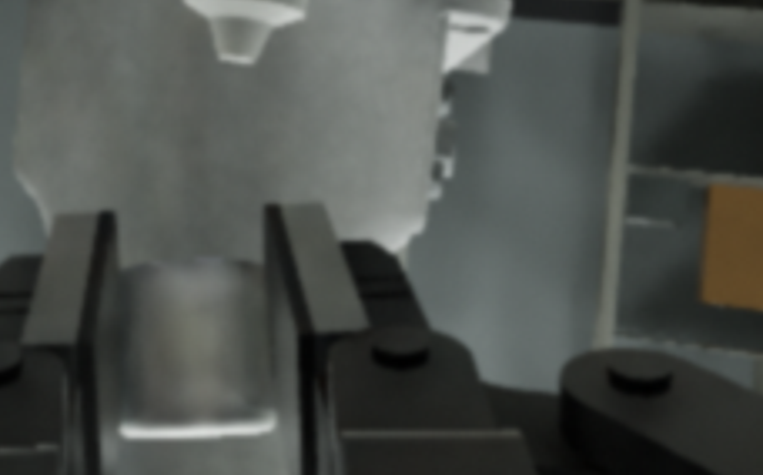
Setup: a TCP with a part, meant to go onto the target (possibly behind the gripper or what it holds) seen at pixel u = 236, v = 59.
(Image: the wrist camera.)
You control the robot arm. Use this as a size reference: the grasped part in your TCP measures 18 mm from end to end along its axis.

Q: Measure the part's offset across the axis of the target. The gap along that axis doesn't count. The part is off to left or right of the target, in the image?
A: Left

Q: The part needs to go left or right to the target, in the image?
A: Right

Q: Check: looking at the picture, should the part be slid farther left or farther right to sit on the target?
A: Farther right

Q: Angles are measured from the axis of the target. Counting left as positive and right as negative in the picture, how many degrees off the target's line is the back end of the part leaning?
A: -10°

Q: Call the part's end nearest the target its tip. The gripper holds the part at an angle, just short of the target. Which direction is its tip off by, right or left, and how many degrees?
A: Left, 10 degrees

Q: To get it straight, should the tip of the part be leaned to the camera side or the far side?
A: Lean it 10° to the camera side.
